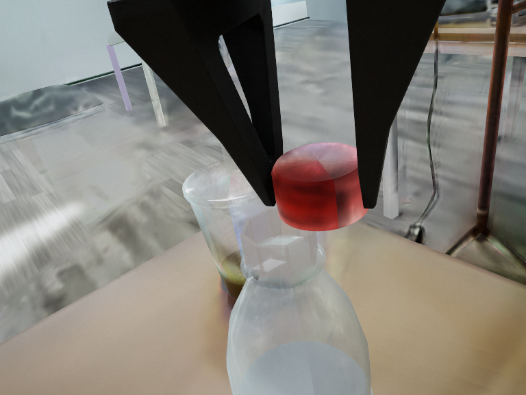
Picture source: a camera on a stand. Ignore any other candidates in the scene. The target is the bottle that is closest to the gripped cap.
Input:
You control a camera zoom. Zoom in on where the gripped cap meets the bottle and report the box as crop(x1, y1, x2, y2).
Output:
crop(180, 70, 500, 390)
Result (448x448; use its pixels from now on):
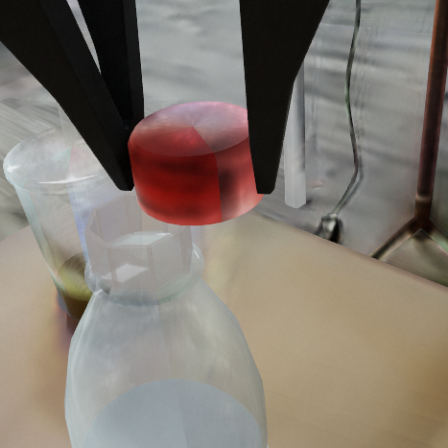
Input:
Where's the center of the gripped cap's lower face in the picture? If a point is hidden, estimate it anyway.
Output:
(199, 188)
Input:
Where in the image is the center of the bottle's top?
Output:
(137, 218)
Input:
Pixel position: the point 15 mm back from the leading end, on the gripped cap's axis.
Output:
(193, 134)
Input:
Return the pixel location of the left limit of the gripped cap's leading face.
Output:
(134, 197)
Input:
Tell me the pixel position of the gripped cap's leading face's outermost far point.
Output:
(193, 158)
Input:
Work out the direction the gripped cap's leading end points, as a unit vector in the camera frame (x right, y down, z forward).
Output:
[0.17, 0.86, 0.48]
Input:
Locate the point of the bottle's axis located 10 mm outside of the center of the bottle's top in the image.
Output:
(131, 184)
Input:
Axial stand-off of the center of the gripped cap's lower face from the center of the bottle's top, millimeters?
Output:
5.3 mm
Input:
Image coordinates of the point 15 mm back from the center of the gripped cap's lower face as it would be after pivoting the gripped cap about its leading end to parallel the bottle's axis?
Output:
(194, 134)
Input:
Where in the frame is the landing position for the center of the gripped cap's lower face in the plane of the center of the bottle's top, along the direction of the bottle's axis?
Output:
(201, 206)
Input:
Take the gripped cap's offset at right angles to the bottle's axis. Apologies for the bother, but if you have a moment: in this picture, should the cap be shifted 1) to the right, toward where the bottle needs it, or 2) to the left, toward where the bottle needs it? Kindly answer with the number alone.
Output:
2
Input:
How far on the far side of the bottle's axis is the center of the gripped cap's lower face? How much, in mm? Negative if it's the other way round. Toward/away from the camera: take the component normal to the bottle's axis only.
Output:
2.0
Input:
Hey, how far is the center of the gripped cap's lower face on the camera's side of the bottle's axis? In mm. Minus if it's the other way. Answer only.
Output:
-2.0
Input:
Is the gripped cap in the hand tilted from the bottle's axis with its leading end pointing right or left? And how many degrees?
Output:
right, 1°
